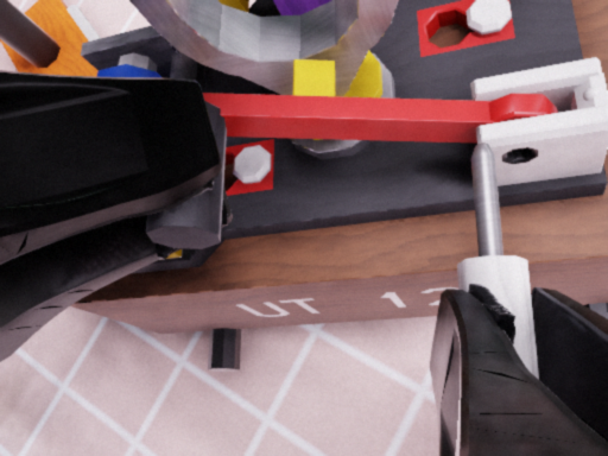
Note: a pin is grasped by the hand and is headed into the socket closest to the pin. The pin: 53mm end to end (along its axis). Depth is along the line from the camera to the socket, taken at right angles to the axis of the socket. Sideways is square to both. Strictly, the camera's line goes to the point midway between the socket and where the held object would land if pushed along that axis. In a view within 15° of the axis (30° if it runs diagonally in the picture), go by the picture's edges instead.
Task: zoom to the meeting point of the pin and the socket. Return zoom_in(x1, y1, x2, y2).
zoom_in(358, 40, 608, 290)
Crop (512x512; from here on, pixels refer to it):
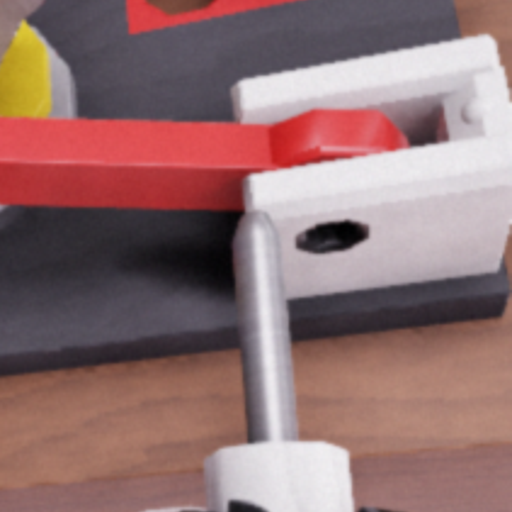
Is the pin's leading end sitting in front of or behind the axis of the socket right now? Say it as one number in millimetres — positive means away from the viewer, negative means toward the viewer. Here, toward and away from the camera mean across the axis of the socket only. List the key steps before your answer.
Leading end at [254, 213], socket at [331, 236]
Gap along the axis ≈ 1.3 mm
Pushed straight in, it lands at [252, 202]
Its miss has a component of 46.2 px toward the viewer
Scale that way ≈ 4.07 px/mm
Offset = 46.2 / 4.07 = 11.4 mm
Answer: -11.4
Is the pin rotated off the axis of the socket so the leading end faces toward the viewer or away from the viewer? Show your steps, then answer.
If it were straight, the pin would be seen about 63° from end-on
It's seen about 69° from end-on
Its tail end leans 69 - 63 = 6° away from the viewer, so its leading end points toward the viewer
Answer: Toward
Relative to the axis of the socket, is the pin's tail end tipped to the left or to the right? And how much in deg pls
2 degrees left
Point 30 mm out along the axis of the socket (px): [367, 492]
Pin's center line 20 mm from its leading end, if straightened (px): [274, 388]
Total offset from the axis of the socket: 13.7 mm
